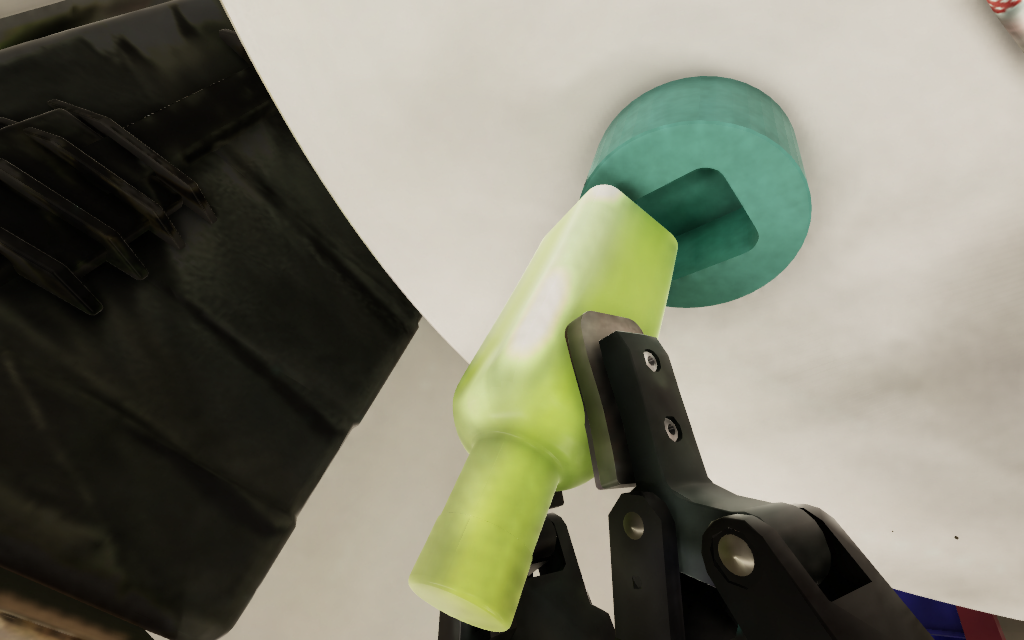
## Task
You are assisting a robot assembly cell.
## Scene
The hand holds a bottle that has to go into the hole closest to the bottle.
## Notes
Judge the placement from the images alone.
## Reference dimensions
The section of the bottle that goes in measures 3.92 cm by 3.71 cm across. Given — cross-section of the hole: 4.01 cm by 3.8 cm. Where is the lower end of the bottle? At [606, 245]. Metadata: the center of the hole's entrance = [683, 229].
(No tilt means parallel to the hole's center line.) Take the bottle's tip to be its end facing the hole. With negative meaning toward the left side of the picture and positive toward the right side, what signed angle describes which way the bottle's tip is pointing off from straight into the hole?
+3.5°
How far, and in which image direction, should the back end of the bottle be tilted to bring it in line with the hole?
3.5° to the right
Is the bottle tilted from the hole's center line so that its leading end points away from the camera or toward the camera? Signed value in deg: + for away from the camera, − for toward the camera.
+2.2
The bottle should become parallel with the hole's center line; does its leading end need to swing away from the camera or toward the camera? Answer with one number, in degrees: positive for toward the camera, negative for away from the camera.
+2.2
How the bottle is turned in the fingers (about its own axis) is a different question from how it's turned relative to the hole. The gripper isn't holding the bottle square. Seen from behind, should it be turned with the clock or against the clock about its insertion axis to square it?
It should be turned with the clock.
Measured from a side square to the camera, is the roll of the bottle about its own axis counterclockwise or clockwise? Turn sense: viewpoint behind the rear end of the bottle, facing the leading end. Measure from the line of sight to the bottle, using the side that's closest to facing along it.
clockwise
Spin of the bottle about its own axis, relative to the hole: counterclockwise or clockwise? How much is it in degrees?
counterclockwise, 15.7°
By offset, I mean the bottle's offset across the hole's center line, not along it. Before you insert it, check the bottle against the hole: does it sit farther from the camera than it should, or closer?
Farther
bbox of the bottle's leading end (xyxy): [535, 173, 687, 303]
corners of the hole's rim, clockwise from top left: [606, 215], [714, 158], [765, 245], [659, 285]
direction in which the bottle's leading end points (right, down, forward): [0.35, -0.66, 0.66]
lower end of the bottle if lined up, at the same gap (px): [681, 250]
